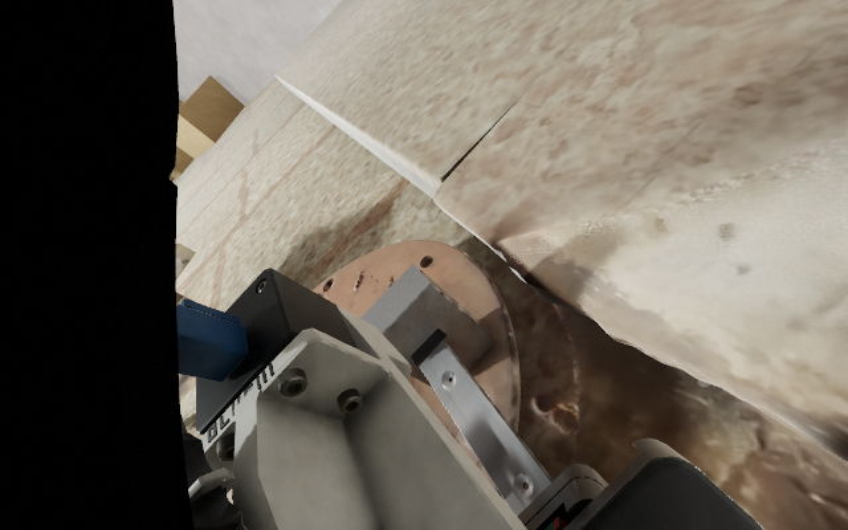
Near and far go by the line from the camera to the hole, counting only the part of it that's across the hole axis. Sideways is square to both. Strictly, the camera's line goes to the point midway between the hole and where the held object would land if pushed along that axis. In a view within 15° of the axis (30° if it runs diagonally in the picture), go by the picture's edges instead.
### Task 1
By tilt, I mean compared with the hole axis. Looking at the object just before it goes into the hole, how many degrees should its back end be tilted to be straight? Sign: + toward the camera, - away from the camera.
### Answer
+3.3°
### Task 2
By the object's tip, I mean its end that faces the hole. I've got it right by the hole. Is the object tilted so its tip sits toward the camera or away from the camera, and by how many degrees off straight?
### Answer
Tip toward the camera, 3.3°
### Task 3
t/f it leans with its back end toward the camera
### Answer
false
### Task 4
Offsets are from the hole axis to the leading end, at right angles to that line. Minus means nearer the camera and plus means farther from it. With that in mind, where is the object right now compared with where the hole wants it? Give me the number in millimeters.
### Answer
+4.5 mm
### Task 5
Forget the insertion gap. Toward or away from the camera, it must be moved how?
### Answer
Toward the camera
